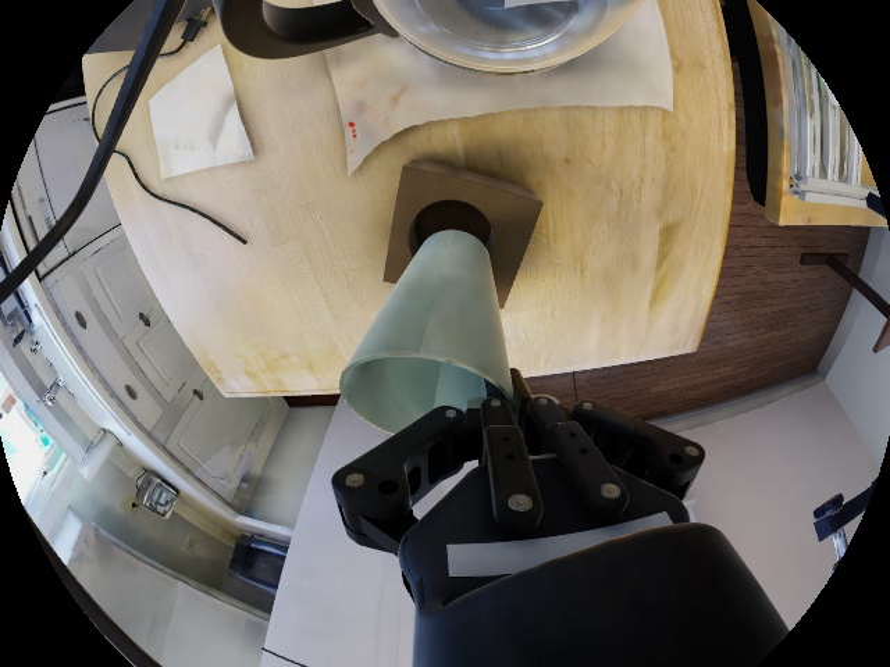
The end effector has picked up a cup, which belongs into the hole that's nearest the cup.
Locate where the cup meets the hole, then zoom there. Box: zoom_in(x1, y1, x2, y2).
zoom_in(310, 180, 620, 490)
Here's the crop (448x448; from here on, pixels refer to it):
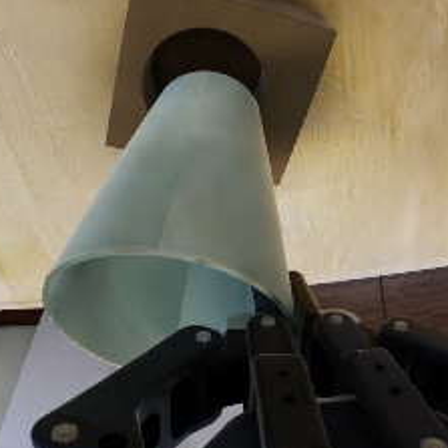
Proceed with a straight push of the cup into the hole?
Not yet. Swing the cup's rear end 3° to the right and 10° nearer to the camera, pivoting on its leading end. Move the cup 4.4 mm to the left and 11.0 mm nearer to the camera. Then guide it straight in.
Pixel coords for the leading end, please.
(208, 115)
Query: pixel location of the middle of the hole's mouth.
(203, 87)
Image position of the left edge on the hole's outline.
(141, 81)
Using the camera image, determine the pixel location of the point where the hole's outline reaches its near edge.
(209, 27)
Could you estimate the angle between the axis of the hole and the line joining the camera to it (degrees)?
21°
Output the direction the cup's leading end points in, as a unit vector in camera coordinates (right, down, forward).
[0.13, -0.73, 0.67]
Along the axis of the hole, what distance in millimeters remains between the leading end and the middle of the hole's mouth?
Hard to tell at this size: probably 0 to 18 mm. A closer look would help.
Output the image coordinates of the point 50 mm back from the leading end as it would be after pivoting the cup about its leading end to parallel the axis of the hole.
(203, 162)
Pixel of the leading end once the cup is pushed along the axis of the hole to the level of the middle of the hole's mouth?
(208, 106)
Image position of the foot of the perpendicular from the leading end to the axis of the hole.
(201, 95)
